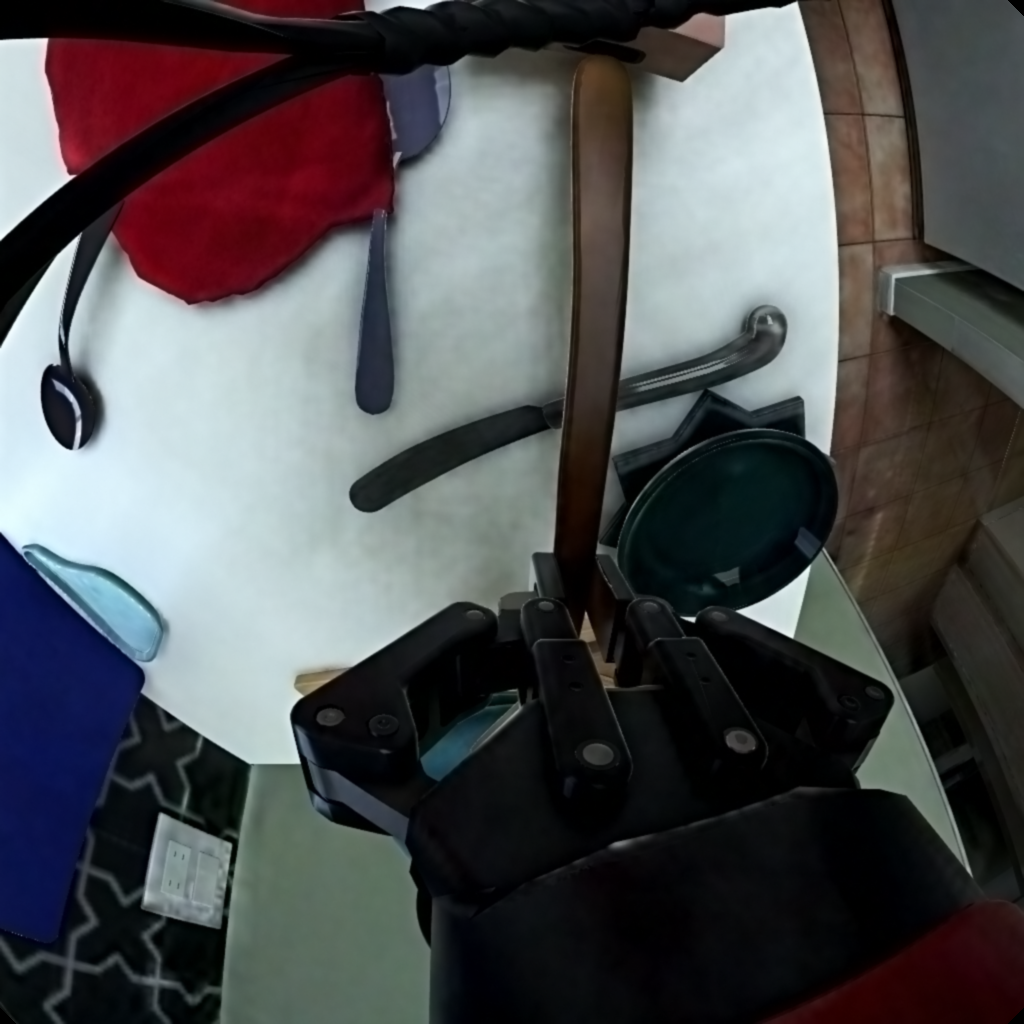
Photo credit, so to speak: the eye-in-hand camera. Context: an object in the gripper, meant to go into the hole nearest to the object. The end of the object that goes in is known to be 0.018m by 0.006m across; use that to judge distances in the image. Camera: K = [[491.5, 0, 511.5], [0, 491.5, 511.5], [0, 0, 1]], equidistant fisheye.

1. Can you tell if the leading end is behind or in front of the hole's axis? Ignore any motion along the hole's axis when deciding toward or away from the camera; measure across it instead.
behind
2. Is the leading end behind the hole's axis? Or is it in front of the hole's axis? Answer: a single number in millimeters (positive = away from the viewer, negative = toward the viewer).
3.5
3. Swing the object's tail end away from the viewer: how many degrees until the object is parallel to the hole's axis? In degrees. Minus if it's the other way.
0.8
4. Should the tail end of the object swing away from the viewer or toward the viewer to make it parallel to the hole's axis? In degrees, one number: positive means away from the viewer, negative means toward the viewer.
0.8
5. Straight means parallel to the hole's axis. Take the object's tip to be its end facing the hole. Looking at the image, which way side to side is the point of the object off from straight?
Left
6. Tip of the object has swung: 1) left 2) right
1
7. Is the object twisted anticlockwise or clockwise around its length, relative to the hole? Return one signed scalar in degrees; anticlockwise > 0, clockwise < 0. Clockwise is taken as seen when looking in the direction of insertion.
1.7
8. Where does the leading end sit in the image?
x=603, y=56
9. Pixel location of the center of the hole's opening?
x=604, y=49
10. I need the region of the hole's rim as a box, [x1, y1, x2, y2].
[568, 37, 639, 61]
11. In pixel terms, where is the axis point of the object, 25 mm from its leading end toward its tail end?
x=601, y=123
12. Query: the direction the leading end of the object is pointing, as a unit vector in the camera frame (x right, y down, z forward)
[0.05, -0.92, -0.39]
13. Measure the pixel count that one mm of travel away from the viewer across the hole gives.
1.5
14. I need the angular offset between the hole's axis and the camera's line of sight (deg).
59.1
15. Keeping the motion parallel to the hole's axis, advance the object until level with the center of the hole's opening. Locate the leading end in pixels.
x=603, y=54
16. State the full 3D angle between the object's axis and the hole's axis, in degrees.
4.2
